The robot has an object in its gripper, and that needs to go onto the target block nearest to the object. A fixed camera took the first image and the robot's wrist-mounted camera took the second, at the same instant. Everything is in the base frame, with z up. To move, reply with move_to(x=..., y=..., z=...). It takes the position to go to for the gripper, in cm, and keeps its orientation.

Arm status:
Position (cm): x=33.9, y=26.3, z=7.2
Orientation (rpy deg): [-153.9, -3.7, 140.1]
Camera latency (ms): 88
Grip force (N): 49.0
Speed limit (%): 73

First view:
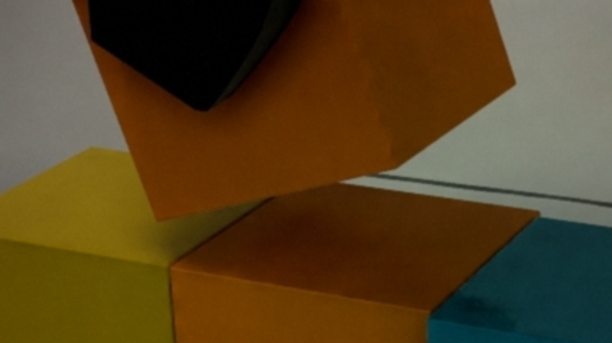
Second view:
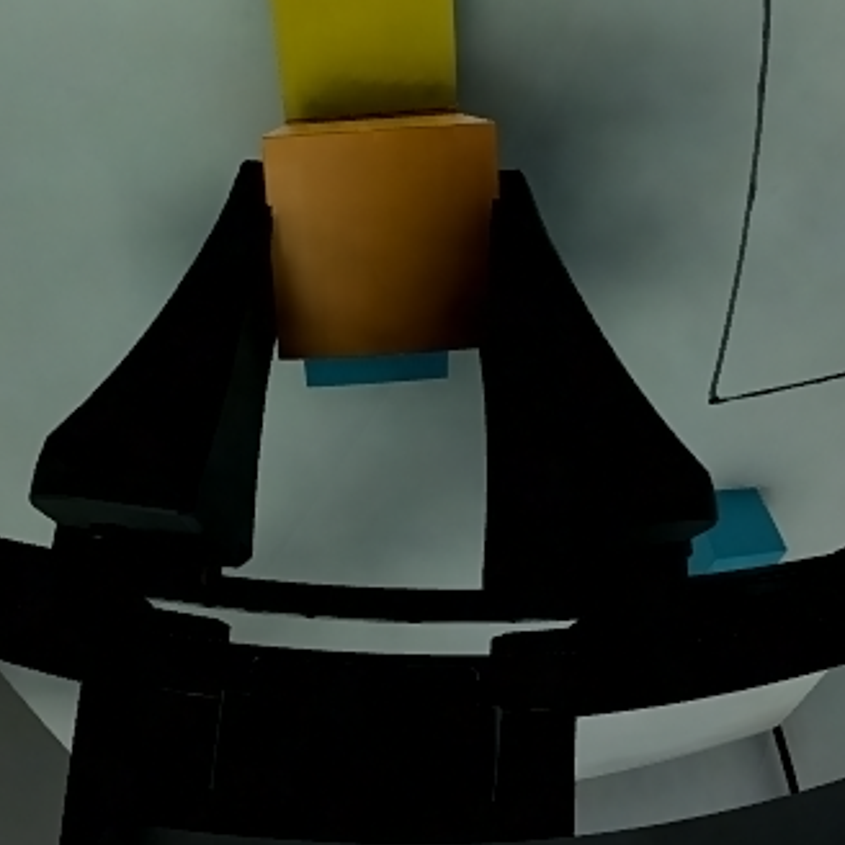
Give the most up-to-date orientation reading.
[-153.9, -3.7, 140.1]
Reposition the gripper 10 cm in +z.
move_to(x=33.9, y=26.3, z=17.2)
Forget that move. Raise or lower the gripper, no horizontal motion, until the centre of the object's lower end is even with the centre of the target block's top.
move_to(x=33.9, y=26.3, z=5.9)
